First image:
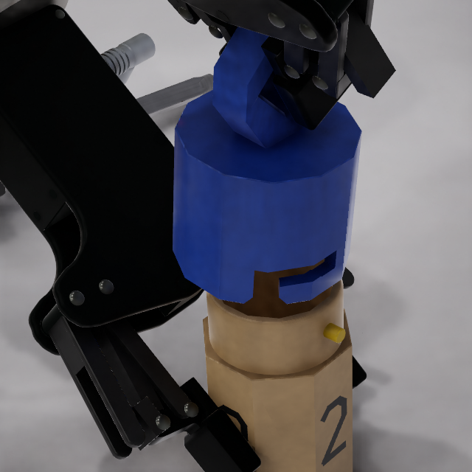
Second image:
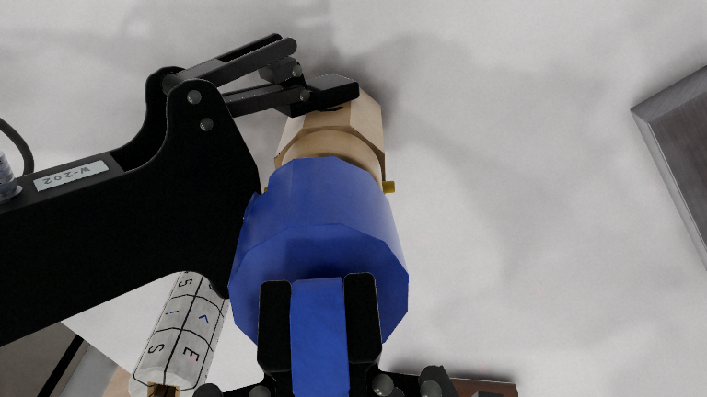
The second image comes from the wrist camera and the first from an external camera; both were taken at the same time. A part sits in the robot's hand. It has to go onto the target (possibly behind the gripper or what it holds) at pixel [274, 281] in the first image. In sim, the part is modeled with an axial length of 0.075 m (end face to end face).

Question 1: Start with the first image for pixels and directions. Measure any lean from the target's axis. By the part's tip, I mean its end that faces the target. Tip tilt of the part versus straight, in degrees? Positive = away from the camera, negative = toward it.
+1.7°
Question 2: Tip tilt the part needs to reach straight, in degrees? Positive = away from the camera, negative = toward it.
-1.7°
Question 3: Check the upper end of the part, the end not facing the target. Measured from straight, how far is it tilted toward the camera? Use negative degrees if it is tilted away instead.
1.7°
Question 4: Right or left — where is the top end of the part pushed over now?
It is pushed over to the right.
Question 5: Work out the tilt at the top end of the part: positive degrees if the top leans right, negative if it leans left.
+4.6°
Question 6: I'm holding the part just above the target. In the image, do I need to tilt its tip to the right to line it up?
Yes
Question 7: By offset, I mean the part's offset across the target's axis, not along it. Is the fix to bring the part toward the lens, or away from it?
Toward the lens, 0.6 mm.
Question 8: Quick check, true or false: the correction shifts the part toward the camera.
True
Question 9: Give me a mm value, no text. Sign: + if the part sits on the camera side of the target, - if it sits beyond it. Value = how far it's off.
-0.6
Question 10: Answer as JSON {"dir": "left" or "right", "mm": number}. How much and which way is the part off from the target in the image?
{"dir": "left", "mm": 3.4}
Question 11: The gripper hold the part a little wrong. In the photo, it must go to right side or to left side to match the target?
Right side
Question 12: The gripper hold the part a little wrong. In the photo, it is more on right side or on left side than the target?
Left side
